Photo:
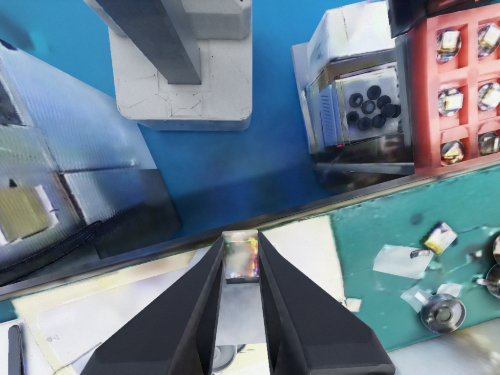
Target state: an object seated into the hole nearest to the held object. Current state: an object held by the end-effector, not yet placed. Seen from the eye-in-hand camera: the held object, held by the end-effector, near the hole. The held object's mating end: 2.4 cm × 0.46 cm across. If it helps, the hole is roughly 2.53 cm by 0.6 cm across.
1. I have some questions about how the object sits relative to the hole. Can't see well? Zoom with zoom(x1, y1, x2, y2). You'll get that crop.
zoom(200, 200, 300, 300)
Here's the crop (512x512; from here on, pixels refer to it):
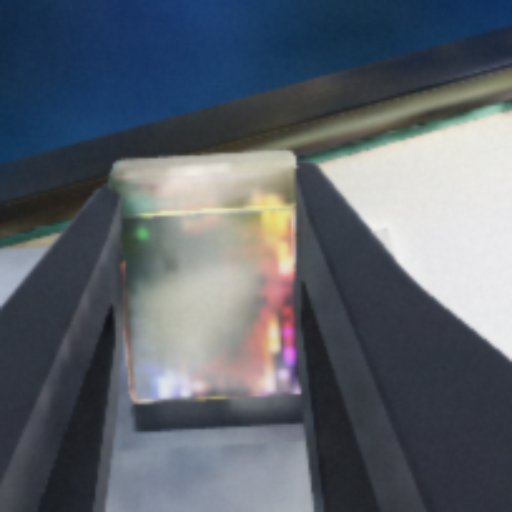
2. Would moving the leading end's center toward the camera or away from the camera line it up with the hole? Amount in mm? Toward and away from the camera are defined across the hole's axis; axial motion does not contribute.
Toward, 1.8 mm
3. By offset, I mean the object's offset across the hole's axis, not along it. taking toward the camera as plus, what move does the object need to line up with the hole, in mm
+1.8 mm
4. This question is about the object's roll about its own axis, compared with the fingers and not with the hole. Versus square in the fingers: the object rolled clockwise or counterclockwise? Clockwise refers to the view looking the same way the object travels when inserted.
Clockwise
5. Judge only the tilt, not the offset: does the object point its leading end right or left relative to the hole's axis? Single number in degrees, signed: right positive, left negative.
0
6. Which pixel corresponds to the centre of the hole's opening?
[222, 411]
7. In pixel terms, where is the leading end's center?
[219, 389]
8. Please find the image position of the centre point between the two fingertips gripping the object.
[208, 208]
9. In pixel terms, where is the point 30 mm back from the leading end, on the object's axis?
[204, 183]
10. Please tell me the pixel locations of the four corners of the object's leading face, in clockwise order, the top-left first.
[134, 383], [306, 373], [308, 396], [130, 407]
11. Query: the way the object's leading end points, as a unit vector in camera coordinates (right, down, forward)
[0.06, 0.99, 0.16]
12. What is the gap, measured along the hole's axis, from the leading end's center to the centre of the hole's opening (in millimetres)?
1.9 mm
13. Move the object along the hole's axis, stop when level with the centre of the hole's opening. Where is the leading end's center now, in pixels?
[220, 402]
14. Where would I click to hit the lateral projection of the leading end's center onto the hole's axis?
[221, 398]
